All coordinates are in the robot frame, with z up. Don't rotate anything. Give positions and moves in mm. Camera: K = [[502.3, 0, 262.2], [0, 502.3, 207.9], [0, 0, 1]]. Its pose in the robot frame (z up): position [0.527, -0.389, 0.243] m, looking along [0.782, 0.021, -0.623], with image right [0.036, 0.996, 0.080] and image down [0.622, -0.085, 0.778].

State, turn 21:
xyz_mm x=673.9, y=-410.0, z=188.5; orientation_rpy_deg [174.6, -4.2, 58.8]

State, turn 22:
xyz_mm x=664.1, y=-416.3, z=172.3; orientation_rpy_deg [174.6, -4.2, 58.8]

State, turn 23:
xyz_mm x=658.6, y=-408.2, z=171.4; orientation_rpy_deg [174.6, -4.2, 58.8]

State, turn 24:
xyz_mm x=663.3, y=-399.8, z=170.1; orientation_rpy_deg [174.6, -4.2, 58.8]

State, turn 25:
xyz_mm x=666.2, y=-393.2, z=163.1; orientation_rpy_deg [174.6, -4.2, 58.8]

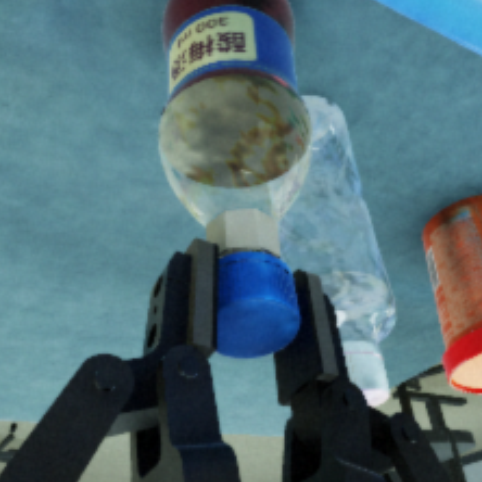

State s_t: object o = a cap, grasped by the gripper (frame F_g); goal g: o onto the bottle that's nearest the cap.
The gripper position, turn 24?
x=663.3, y=-399.8, z=170.1

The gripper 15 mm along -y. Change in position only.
x=0.0, y=-15.0, z=0.0
